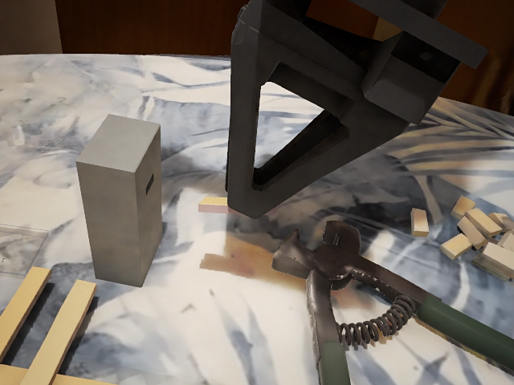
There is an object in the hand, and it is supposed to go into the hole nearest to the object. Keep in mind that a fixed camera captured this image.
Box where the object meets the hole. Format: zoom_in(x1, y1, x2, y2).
zoom_in(130, 100, 260, 230)
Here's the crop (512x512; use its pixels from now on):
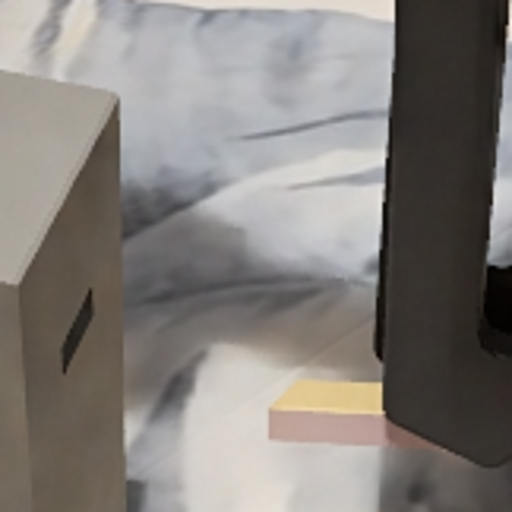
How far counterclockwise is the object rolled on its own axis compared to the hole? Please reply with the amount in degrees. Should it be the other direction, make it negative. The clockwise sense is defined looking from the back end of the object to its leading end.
-24.0
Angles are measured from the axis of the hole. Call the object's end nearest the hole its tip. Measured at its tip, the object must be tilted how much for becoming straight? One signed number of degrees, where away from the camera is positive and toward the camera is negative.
-4.3°
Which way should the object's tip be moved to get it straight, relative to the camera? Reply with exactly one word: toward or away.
toward
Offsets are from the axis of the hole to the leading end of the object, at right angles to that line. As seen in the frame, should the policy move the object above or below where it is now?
Above
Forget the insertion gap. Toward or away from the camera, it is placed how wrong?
Too far away from the camera
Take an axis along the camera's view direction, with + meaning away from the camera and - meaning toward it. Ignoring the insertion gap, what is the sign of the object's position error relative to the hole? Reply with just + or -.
+
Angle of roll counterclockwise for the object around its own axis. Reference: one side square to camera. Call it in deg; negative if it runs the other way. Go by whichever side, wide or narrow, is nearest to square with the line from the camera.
19.5
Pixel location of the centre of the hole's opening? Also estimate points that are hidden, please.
(77, 330)
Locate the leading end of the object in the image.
(277, 408)
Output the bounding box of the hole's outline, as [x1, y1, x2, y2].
[61, 283, 93, 378]
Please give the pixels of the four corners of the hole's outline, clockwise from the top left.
(92, 283), (93, 314), (62, 378), (61, 347)
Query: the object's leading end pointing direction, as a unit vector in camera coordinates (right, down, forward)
[-0.99, -0.04, 0.10]
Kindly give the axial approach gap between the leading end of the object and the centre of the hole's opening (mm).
23
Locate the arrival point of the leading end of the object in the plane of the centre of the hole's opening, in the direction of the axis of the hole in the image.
(80, 370)
